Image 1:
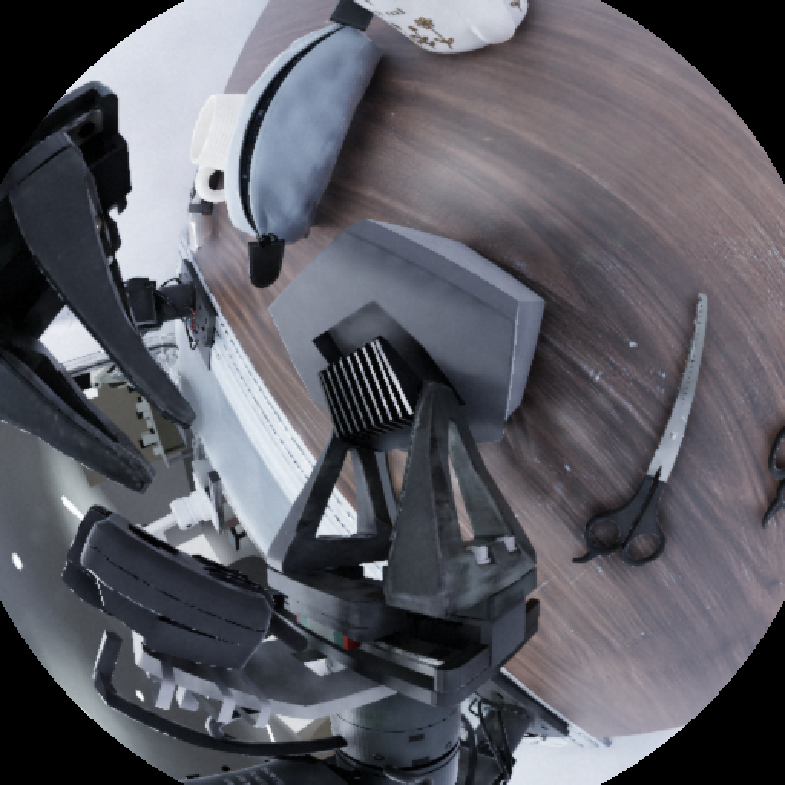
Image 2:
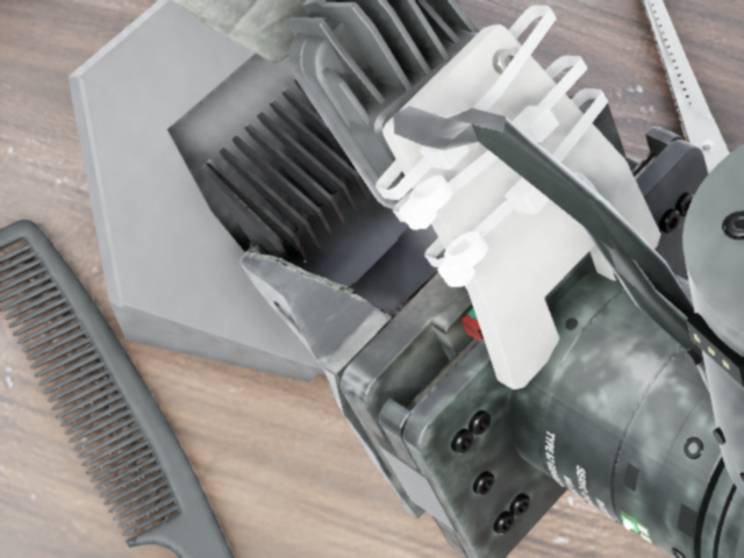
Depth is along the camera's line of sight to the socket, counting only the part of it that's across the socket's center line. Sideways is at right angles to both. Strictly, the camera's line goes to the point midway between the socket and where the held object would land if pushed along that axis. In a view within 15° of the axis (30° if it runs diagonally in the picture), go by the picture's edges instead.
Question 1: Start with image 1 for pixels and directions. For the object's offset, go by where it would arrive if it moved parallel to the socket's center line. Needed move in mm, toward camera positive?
7.1 mm

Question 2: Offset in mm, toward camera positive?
-7.1 mm

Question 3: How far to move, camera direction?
7.1 mm toward the camera.

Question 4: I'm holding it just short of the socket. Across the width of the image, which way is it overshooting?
To the right.

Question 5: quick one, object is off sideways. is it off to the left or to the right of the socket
to the right

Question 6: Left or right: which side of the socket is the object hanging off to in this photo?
right

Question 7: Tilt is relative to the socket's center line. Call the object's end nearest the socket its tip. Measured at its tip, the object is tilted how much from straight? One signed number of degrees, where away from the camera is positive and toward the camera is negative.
+6°

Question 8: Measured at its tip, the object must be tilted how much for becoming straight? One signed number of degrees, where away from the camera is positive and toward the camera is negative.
-6°

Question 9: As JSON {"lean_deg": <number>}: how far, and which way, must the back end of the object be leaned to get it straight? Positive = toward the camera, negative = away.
{"lean_deg": -6}
